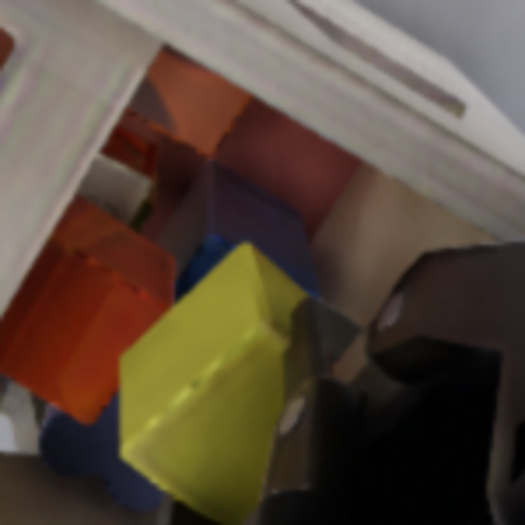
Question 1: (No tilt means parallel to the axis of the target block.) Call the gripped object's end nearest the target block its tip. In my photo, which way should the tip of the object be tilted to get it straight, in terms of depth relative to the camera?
Away from the camera
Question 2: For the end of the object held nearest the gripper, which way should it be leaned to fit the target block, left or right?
left
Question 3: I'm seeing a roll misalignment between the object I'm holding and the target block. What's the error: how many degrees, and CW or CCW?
13.0° CW
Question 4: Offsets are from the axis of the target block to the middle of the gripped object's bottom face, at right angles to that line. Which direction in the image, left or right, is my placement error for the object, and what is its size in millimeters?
Right, 1.9 mm
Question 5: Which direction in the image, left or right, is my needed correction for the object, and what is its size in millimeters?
Left, 1.9 mm
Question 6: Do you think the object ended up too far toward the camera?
Yes
